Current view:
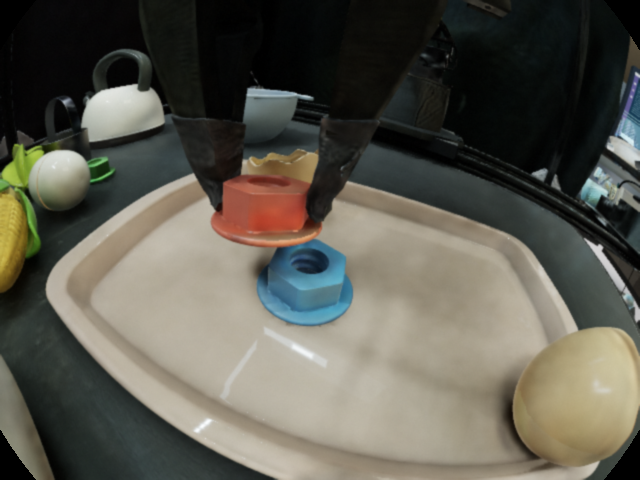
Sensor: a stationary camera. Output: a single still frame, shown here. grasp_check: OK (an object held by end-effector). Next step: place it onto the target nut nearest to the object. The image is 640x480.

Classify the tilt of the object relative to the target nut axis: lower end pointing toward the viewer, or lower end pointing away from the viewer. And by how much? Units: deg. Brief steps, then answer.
If it were straight, the object would be seen about 58° from end-on
It's seen about 68° from end-on
Its top leans 68 - 58 = 10° away from the viewer, so its lower end points toward the viewer
Answer: 10° toward

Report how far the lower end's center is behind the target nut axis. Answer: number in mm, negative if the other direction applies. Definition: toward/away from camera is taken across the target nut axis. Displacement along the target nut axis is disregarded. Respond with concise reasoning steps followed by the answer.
Lower end at (266, 223), target nut at (309, 260)
Gap along the axis ≈ 10.3 mm
Pushed straight on, it lands at (265, 250)
Its miss has a component of 6.2 px away from the viewer
Scale that way ≈ 1.91 px/mm
Offset = 6.2 / 1.91 = 3.2 mm
Answer: 3.2

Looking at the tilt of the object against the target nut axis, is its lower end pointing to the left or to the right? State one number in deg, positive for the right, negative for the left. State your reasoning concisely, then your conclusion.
Lower end at (266, 223)
10 mm back along its center line: (268, 192)
If it were straight, that would be at (267, 194)
The difference has a component of 0.1 px to the left
At about 3.38 px/mm, that's 0.1 / 3.38 = 0.0 mm
Its top leans asin(0.0 / 10) = 0° that way
Answer: 0

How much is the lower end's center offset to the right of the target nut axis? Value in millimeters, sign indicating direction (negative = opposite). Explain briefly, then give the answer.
Lower end at (266, 223), target nut at (309, 260)
Gap along the axis ≈ 10.3 mm
Pushed straight on, it lands at (265, 250)
Its miss has a component of 44.6 px to the left
Scale that way ≈ 3.05 px/mm
Offset = 44.6 / 3.05 = 14.6 mm
Answer: -14.6
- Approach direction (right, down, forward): [-0.14, 0.81, 0.56]
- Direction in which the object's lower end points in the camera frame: [-0.13, 0.90, 0.41]
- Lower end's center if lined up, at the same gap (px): (313, 233)
